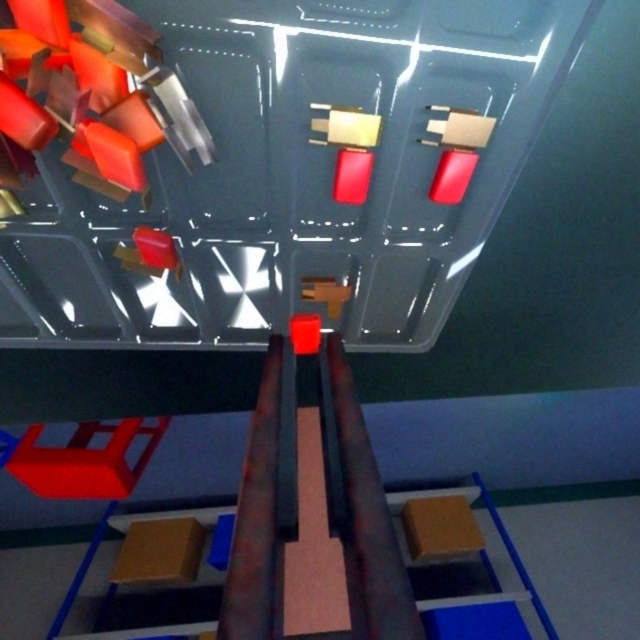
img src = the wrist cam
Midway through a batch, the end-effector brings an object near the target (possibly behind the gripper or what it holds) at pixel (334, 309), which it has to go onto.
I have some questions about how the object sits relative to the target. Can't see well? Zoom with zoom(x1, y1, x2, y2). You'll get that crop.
zoom(240, 250, 390, 400)
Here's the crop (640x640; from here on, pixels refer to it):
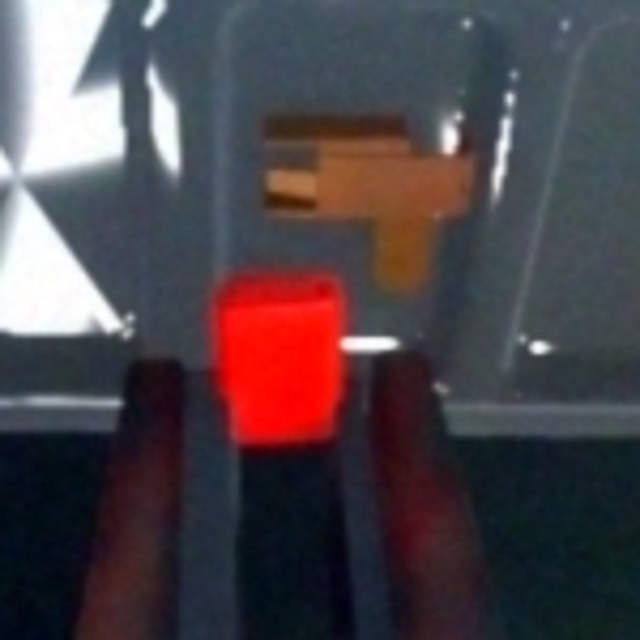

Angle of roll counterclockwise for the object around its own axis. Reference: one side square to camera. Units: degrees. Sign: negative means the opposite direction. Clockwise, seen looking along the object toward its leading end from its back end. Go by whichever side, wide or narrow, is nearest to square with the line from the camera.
-2

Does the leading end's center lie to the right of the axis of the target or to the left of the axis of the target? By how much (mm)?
10 mm left

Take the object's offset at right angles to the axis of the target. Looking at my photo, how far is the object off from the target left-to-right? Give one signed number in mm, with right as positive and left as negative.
-10 mm

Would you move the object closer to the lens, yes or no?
No

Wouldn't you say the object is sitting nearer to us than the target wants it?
Yes

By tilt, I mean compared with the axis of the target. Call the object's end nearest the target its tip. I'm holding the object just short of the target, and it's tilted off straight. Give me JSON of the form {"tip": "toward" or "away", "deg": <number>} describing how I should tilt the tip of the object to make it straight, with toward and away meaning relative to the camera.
{"tip": "toward", "deg": 7}

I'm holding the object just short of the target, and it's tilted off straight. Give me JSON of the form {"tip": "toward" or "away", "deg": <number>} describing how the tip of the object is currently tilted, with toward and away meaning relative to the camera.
{"tip": "away", "deg": 7}

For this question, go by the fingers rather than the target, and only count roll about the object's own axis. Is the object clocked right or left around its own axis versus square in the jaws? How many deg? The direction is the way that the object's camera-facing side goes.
0°

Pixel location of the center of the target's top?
[402, 252]

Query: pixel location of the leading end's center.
[278, 342]

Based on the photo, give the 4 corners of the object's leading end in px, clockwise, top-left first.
[215, 273], [338, 268], [337, 405], [223, 410]

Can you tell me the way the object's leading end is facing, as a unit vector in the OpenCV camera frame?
[-0.08, -0.53, 0.84]

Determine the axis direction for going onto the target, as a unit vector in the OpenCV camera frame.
[-0.07, -0.63, 0.77]

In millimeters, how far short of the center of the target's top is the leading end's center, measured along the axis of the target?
14 mm

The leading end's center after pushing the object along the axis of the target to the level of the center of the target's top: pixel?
[275, 224]
